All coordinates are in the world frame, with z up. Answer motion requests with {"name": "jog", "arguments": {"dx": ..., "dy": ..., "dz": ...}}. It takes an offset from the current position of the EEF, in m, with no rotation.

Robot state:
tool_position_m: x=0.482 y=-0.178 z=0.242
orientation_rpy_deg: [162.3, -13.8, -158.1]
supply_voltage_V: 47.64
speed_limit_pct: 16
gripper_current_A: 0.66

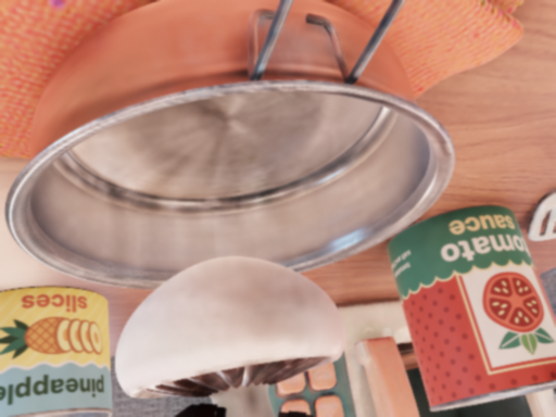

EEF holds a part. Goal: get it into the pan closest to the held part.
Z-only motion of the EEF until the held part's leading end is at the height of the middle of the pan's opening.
{"name": "jog", "arguments": {"dx": 0.000, "dy": 0.000, "dz": -0.012}}
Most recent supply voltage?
47.64 V
